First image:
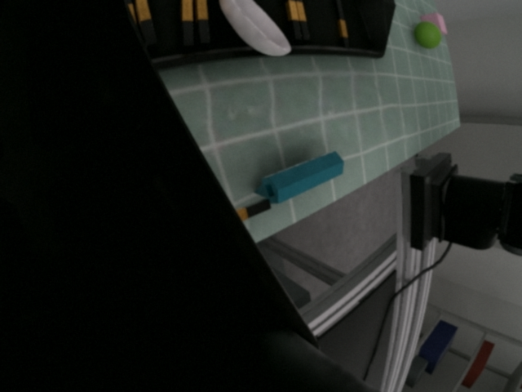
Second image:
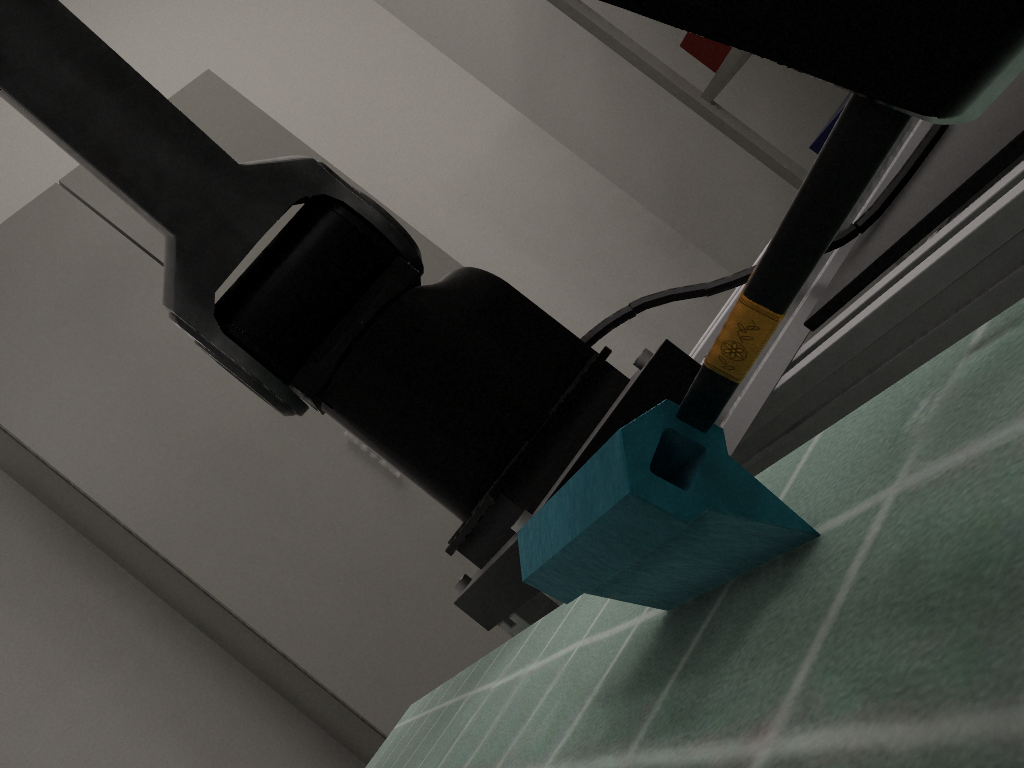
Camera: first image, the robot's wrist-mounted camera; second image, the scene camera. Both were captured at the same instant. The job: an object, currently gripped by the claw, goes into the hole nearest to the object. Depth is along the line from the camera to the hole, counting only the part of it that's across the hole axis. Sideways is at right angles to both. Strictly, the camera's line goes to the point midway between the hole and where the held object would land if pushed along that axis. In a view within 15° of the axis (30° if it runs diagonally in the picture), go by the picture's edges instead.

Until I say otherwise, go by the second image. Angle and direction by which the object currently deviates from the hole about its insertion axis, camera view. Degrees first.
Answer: 6° clockwise
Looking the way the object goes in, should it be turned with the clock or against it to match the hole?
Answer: Against it
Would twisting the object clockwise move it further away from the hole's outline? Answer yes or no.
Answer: Yes
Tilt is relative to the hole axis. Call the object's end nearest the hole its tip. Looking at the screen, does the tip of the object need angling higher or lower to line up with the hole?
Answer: Higher
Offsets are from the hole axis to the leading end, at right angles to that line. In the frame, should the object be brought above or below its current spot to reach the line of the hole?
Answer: Below
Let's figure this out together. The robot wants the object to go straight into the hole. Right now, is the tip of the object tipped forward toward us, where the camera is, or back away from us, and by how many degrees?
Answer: Back away from us, 8 degrees.
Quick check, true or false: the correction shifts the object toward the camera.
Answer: True
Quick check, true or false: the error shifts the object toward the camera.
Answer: False
